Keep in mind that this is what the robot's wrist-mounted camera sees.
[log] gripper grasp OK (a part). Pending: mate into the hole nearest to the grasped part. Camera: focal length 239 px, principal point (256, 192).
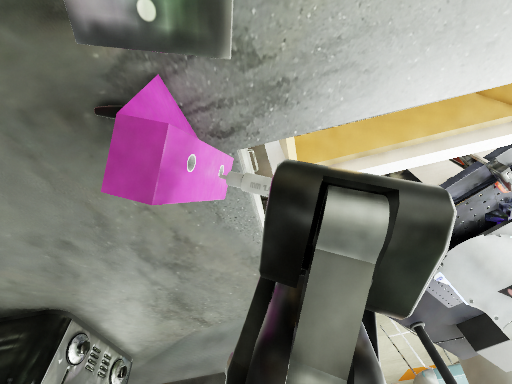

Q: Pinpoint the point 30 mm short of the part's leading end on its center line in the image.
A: (263, 186)

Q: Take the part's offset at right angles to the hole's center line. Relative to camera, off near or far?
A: Near

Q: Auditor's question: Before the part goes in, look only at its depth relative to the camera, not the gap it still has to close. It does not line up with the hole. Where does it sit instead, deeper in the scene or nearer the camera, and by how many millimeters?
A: Nearer the camera, 9 mm

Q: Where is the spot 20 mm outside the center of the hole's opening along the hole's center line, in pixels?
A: (218, 168)

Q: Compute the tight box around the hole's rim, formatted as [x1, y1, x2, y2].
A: [187, 155, 195, 170]

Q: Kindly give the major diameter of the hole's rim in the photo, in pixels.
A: 16 px

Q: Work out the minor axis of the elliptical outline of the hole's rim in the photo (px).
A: 7 px

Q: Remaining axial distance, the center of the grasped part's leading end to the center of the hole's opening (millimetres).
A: 25 mm

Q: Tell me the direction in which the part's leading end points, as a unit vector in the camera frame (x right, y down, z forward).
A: [-0.94, -0.23, 0.25]

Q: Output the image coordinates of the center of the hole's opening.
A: (191, 163)

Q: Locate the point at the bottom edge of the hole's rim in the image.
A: (189, 170)

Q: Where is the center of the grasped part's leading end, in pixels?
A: (219, 175)

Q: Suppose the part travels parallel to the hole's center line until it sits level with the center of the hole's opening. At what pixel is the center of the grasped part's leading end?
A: (184, 167)
